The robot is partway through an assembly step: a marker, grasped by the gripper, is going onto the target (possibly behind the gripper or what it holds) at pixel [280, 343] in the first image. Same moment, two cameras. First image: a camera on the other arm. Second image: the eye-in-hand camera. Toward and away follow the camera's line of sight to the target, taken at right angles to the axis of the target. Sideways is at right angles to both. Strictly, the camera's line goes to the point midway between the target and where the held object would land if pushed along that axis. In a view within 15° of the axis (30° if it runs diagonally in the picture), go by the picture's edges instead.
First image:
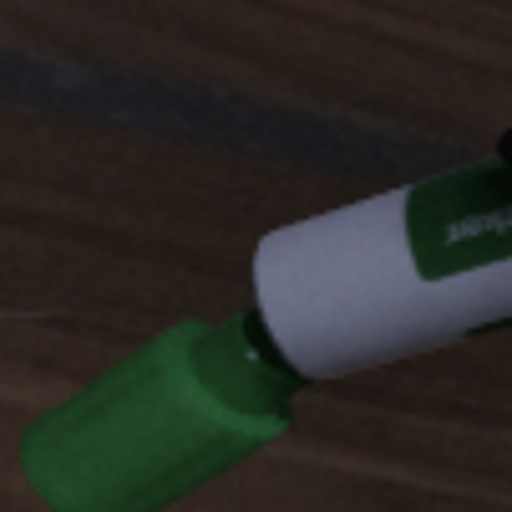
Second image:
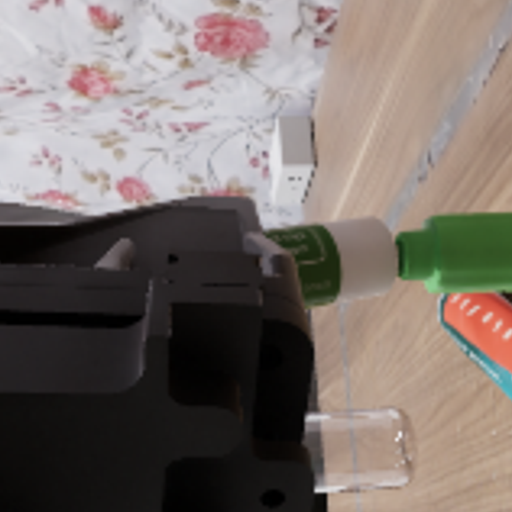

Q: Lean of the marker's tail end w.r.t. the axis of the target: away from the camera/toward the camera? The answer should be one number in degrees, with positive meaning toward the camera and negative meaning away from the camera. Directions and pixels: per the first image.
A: -6.9

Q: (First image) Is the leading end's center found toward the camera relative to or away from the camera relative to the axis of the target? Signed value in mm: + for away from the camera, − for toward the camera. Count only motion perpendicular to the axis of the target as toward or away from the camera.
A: -1.4

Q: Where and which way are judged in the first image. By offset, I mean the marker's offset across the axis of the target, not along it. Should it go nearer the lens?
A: No
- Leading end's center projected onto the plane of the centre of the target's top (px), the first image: (258, 331)

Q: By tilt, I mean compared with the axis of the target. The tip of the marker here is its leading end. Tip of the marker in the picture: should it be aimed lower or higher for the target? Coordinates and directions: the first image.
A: lower

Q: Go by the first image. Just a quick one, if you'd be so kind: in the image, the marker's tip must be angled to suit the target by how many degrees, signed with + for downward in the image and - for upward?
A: +19.6°
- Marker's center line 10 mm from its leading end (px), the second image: (336, 261)
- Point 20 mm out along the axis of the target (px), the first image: (455, 227)
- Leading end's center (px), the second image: (376, 255)
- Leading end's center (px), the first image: (293, 307)
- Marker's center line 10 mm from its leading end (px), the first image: (402, 273)
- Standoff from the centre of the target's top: 4.3 mm
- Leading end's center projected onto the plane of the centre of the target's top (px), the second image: (396, 254)
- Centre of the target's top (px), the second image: (399, 255)

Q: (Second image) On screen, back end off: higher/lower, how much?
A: Lower, 6.0°
